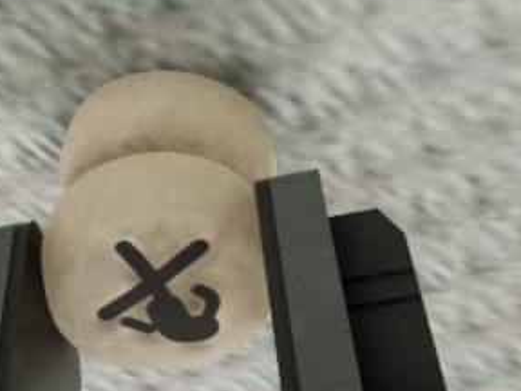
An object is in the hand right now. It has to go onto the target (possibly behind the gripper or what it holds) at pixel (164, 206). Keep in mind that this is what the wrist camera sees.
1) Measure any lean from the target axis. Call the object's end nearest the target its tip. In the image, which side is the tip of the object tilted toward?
Left

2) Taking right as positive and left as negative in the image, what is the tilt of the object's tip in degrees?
-7°

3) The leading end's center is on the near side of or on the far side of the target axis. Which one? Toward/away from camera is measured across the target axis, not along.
near side

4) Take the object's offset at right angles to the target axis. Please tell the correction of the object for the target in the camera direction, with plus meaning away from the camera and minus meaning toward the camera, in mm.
+6 mm

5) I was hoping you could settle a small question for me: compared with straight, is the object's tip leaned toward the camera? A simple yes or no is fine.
No

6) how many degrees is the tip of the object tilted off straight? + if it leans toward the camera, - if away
-8°
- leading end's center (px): (157, 229)
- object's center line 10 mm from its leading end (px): (161, 296)
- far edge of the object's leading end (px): (151, 304)
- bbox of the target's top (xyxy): [63, 137, 266, 268]
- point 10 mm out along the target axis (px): (157, 276)
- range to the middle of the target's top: 16.9 cm
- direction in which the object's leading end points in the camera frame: [-0.06, -0.71, 0.70]
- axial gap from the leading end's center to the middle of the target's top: 8 mm
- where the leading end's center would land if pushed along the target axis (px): (163, 173)
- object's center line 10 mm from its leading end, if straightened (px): (149, 304)
